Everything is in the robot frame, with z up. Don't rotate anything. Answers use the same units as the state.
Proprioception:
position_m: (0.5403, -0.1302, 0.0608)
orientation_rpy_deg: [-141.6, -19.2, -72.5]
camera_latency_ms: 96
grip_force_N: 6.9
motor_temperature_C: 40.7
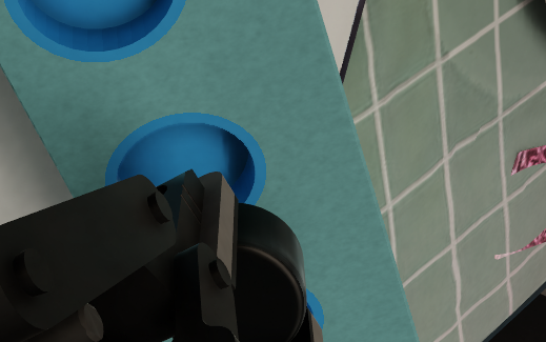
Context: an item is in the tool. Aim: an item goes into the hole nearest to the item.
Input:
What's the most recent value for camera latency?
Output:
96 ms
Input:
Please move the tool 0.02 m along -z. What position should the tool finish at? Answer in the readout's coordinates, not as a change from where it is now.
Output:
(0.5403, -0.1302, 0.0408)
